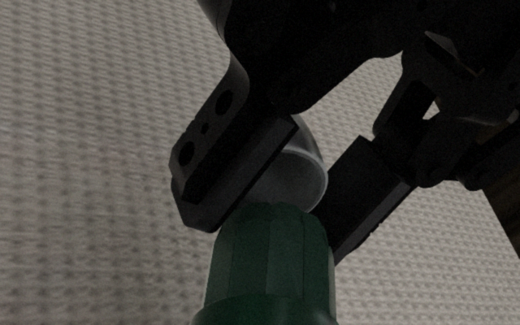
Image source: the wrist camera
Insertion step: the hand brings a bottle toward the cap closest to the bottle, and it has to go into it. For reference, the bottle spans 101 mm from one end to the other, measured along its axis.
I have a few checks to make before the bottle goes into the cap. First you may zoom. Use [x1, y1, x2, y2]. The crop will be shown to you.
[120, 75, 370, 325]
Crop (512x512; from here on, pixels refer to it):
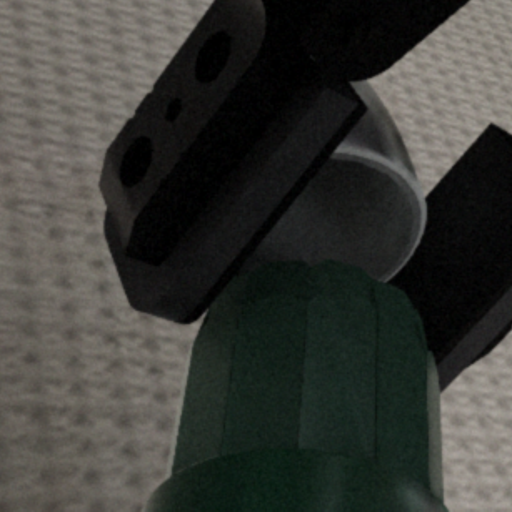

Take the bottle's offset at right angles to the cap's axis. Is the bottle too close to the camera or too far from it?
Too far

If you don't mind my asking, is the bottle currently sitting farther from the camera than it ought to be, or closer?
farther

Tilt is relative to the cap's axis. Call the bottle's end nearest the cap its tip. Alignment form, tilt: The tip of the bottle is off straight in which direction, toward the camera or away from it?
The tip is off straight by 9° away from the camera.

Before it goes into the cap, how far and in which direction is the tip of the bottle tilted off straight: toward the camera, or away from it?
9° away from the camera

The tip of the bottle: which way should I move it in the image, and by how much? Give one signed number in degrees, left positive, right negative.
14°

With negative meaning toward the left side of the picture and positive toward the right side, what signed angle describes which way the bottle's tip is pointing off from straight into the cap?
+14°

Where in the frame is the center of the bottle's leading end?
x=313, y=332

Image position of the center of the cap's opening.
x=294, y=243

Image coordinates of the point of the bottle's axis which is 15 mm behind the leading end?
x=307, y=424

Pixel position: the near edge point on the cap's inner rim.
x=273, y=163

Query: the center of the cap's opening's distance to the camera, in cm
16.3 cm

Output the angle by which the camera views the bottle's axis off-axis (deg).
50

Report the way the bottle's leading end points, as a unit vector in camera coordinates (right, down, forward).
[0.07, -0.67, 0.74]

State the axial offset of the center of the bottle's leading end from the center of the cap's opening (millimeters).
13.1

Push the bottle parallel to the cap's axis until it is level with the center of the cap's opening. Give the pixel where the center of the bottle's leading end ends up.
x=294, y=258
